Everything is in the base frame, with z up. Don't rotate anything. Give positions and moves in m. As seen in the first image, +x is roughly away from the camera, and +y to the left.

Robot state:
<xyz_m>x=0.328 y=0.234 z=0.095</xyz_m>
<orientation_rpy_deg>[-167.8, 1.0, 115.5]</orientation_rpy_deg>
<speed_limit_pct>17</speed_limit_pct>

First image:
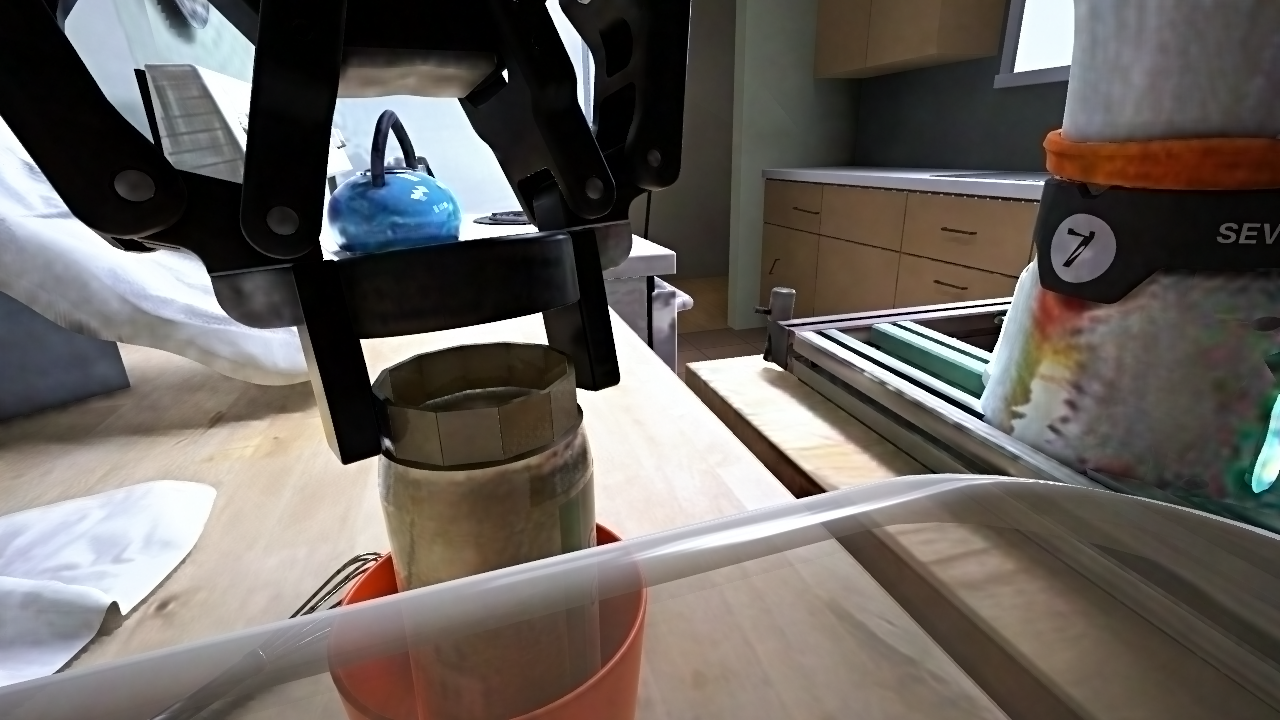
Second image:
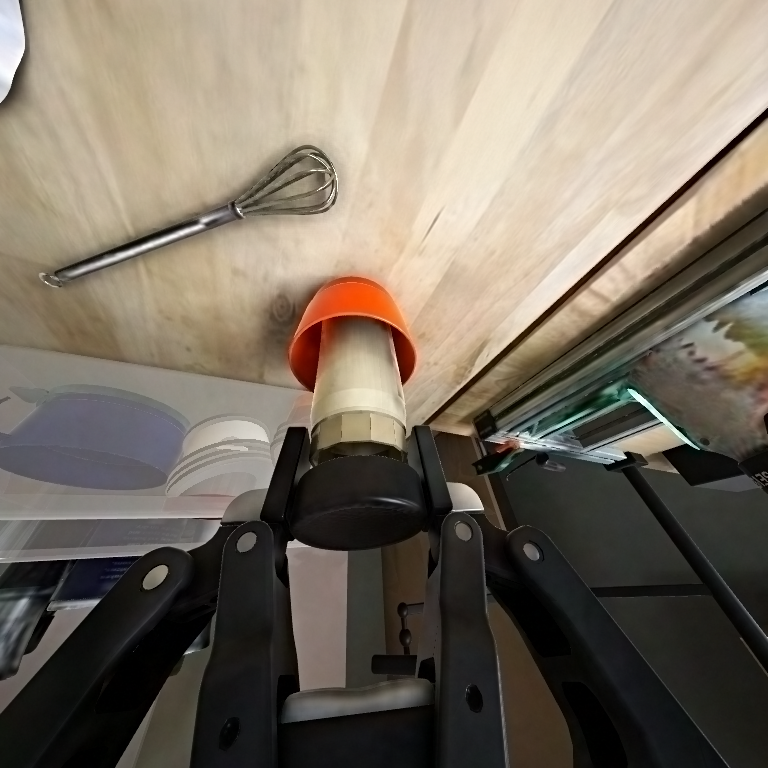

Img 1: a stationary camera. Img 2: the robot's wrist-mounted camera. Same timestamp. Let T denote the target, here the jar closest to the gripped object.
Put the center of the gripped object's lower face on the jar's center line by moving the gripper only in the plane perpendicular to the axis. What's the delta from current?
x=-0.002 y=-0.001 z=0.000

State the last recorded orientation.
[-167.8, 1.0, 115.5]
